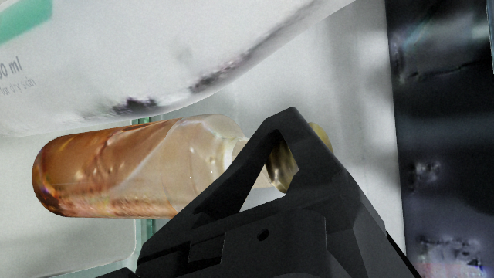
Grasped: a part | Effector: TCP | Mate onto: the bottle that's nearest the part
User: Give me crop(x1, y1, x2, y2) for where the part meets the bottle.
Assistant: crop(220, 110, 320, 210)
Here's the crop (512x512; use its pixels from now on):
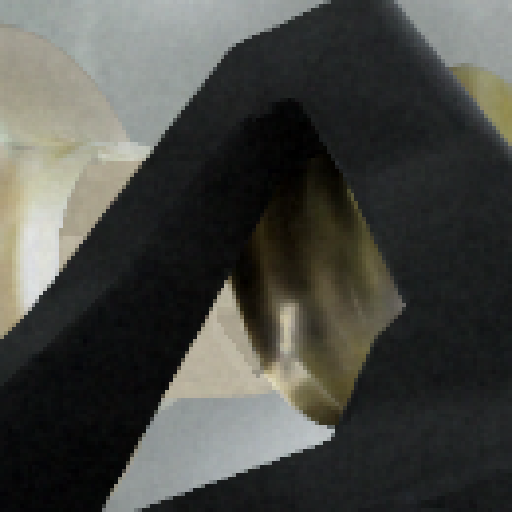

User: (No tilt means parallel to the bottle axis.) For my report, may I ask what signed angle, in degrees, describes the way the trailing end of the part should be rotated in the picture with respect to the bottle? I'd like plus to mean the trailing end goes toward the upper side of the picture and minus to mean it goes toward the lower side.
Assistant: -7°

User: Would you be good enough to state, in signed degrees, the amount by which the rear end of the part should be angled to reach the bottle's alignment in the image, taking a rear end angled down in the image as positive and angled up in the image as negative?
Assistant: +7°

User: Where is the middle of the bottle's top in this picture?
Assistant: (268, 267)

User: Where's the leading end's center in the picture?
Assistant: (314, 265)

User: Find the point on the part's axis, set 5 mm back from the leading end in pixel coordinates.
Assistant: (368, 253)

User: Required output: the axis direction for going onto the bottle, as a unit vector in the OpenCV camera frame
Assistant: [-0.83, 0.09, 0.56]

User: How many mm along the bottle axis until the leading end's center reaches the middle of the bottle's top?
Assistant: 3.9 mm

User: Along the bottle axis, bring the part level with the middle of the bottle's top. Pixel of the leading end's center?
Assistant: (272, 268)
